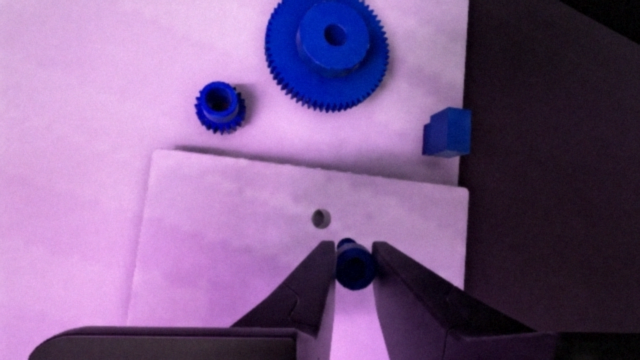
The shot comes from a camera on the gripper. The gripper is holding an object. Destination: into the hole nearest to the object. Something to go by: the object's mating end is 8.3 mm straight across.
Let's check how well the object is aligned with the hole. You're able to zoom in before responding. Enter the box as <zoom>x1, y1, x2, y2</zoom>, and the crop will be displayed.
<zoom>270, 170, 400, 300</zoom>
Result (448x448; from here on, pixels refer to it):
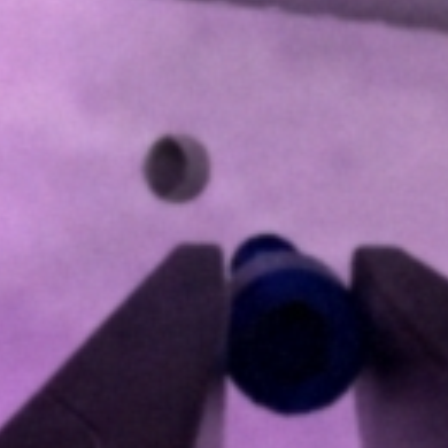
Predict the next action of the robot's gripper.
Swing the object's rear end 12 deg right and 6 deg up in the image, pivoting on its leading end. Move the object 3.8 mm left and 10.4 mm up in the image. Then push it straight in.
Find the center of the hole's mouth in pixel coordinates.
(177, 168)
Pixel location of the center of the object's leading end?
(266, 270)
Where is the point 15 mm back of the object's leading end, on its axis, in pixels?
(277, 303)
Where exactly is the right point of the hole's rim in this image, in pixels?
(211, 167)
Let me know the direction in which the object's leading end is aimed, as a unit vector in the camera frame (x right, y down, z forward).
[0.00, -0.01, 1.00]
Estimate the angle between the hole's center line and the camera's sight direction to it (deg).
13
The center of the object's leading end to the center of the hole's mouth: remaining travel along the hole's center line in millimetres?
Hard to tell when looking along the axis: probably 22 to 39 mm. A look from the side would settle it.
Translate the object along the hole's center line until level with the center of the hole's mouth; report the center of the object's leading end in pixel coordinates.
(205, 247)
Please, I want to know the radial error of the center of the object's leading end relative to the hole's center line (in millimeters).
11.1
